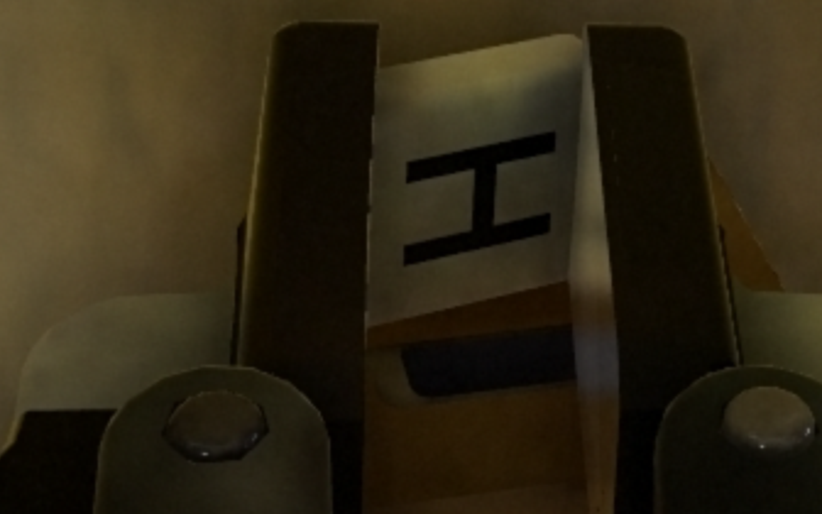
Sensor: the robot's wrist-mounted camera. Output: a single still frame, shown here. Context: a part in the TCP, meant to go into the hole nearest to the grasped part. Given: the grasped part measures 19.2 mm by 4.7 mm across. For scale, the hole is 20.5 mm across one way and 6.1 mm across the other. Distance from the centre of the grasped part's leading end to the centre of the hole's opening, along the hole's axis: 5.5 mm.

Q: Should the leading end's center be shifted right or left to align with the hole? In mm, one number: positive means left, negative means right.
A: -6

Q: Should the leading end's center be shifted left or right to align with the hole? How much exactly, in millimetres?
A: right, 6 mm

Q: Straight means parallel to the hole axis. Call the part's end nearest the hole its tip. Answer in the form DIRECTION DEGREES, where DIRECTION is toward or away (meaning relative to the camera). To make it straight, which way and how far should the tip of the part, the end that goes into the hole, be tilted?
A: toward 4

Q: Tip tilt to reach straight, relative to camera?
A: 4° toward the camera.

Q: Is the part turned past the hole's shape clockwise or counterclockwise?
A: counterclockwise

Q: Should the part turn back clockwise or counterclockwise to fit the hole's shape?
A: clockwise

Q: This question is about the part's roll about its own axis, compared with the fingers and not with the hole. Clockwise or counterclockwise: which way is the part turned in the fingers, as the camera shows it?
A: counterclockwise

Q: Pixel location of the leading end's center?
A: x=459, y=290

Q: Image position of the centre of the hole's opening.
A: x=543, y=357

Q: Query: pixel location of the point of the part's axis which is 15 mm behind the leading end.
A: x=468, y=118

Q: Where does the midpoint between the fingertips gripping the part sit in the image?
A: x=474, y=130

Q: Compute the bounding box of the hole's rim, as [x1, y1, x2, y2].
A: [398, 318, 688, 400]

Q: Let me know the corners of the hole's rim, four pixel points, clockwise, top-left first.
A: x=398, y=349, x=665, y=318, x=688, y=365, x=414, y=400

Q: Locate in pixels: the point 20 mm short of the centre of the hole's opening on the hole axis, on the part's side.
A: x=558, y=122

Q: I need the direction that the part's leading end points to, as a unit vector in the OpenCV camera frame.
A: [-0.09, 0.90, 0.43]

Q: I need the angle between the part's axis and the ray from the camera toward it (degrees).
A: 52°

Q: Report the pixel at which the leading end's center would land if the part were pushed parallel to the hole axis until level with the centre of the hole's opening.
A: x=457, y=354
